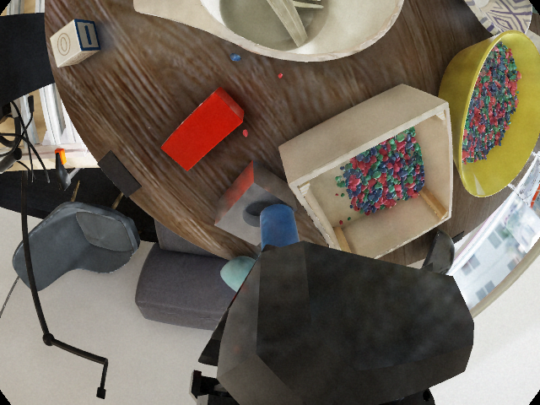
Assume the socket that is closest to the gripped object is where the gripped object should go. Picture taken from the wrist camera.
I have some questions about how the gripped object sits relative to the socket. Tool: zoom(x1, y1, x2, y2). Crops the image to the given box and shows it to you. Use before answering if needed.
zoom(210, 140, 330, 260)
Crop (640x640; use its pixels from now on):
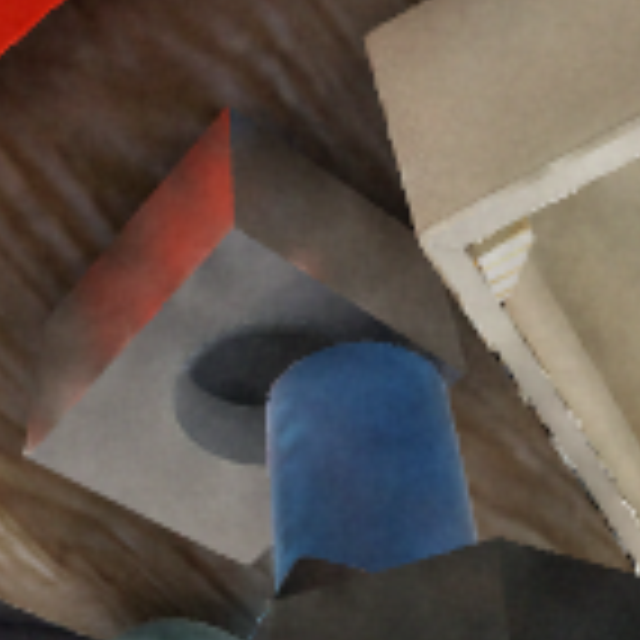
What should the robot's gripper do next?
Swing the gripped object's back end 3° toward the camera, pivoting on its leading end. Move the gripped object 14.0 mm left and 3.3 mm toward the camera. Then slide it straight in.
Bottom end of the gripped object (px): (356, 407)
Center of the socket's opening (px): (267, 397)
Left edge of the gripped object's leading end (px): (265, 417)
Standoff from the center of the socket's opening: 1.1 mm
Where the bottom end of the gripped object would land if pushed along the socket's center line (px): (356, 403)
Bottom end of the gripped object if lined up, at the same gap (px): (268, 402)
